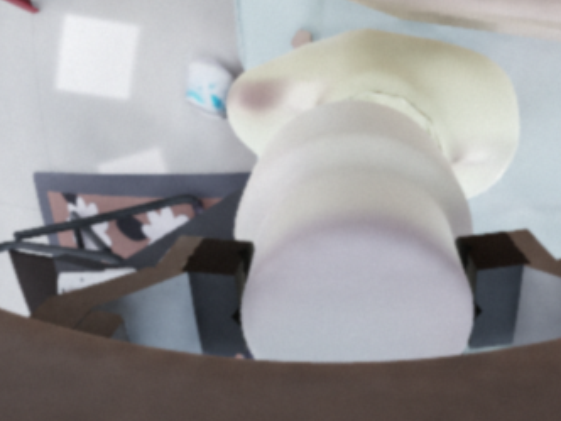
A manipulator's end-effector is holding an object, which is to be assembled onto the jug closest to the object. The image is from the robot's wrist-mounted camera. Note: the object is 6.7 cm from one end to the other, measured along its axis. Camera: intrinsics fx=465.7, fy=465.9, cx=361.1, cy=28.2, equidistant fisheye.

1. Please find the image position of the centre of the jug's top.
(373, 158)

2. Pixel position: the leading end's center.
(352, 194)

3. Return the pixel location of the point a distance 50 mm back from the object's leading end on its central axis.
(356, 280)

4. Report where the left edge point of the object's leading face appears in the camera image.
(255, 193)

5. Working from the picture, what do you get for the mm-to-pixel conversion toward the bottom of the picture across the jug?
2.5

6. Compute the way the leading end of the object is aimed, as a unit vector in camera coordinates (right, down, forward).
[-0.03, 0.00, 1.00]

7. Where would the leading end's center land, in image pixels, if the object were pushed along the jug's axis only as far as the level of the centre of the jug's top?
(375, 161)

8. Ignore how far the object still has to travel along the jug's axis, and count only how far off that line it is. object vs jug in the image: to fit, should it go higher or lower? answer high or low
high

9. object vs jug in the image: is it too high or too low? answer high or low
low

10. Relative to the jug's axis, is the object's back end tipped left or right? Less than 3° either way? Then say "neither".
Right

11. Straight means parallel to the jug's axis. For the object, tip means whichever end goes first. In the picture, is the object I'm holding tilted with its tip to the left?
Yes

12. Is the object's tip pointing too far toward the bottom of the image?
No

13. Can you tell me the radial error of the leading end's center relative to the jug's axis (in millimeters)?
1 mm
